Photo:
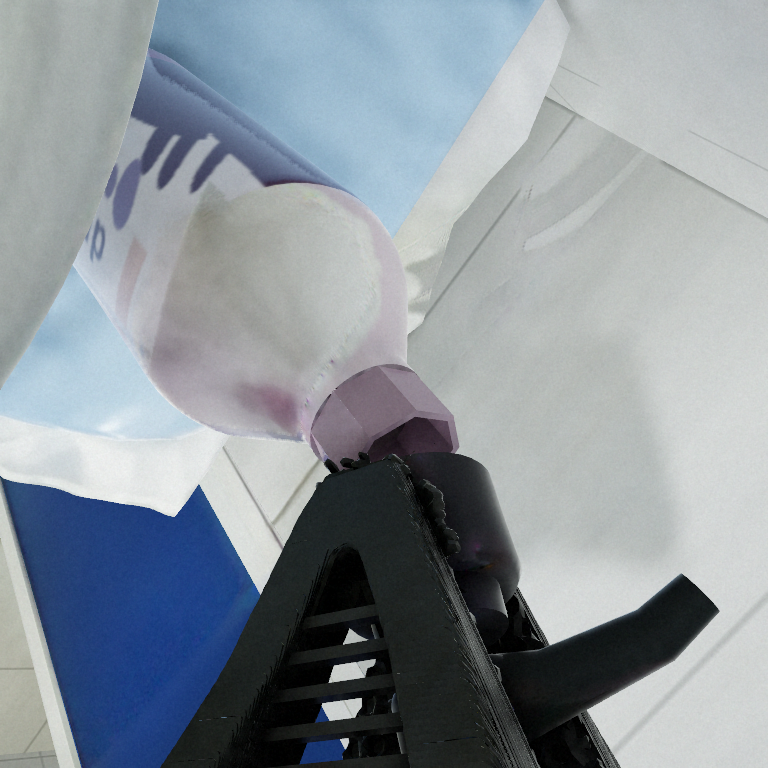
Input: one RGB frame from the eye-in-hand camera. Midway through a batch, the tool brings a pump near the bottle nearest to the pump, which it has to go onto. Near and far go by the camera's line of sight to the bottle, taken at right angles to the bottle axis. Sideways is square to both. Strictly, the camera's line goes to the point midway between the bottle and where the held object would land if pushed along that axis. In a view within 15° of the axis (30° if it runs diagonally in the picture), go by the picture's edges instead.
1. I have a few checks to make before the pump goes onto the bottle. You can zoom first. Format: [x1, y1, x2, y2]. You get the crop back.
[180, 280, 560, 660]
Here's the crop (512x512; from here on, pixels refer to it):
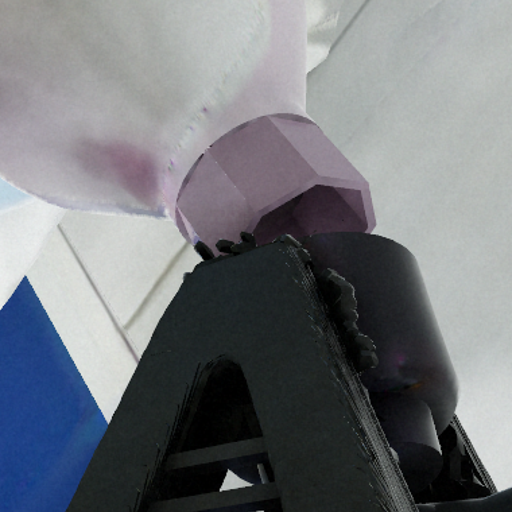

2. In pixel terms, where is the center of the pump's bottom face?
(305, 304)

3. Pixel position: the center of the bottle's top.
(302, 246)

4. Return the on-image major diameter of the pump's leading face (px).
239

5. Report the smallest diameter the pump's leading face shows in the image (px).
122

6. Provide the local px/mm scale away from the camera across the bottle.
4.1

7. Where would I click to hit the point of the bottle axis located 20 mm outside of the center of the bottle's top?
(383, 346)

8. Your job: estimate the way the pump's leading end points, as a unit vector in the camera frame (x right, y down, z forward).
[-0.22, -0.74, 0.63]

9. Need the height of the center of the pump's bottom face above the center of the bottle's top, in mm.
11.2

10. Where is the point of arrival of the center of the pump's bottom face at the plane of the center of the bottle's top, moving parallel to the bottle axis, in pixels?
(262, 247)

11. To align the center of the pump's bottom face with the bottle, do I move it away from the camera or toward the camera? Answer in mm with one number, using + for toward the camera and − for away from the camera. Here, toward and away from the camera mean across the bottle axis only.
-5.5

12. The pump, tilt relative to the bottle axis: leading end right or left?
Right

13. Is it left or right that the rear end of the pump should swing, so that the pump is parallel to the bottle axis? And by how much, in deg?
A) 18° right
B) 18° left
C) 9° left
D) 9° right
A

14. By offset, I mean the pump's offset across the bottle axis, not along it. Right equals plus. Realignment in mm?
4.5 mm

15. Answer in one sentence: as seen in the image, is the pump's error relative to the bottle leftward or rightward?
Its error is leftward.

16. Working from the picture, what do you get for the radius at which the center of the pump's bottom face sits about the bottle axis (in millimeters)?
7.1

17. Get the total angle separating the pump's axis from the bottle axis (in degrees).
18
